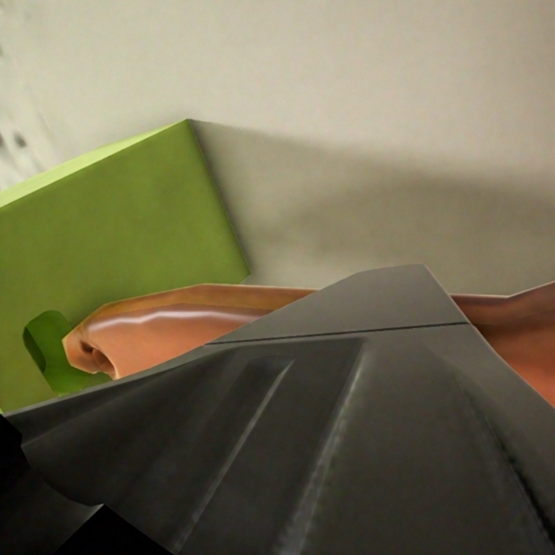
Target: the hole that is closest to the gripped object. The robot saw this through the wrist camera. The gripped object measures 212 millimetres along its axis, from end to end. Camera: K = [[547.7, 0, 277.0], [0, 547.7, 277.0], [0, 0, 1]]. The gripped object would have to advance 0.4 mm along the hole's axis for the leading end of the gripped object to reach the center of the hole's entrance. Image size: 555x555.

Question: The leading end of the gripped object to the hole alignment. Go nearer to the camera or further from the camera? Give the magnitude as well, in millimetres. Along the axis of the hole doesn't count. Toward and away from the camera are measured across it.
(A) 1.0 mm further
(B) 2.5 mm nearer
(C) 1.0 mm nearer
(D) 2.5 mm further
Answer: B

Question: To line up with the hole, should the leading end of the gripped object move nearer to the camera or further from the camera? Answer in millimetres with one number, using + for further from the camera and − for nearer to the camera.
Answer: -2.5

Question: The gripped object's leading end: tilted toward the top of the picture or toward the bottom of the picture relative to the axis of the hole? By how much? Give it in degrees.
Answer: 0 deg

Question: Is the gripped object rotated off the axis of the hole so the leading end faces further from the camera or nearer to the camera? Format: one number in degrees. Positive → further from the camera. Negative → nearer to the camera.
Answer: -1

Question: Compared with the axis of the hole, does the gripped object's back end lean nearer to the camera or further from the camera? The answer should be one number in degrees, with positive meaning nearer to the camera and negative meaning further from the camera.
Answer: -1
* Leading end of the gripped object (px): (70, 342)
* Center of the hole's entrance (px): (59, 353)
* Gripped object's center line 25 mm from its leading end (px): (130, 346)
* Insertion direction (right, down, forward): [-0.78, 0.03, 0.62]
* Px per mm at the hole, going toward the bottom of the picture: 3.9
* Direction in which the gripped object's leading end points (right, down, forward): [-0.79, 0.03, 0.61]
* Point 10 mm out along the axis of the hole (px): (80, 356)
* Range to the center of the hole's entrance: 15.3 cm
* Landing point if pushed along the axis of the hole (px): (69, 341)
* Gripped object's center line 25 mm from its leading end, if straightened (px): (129, 346)
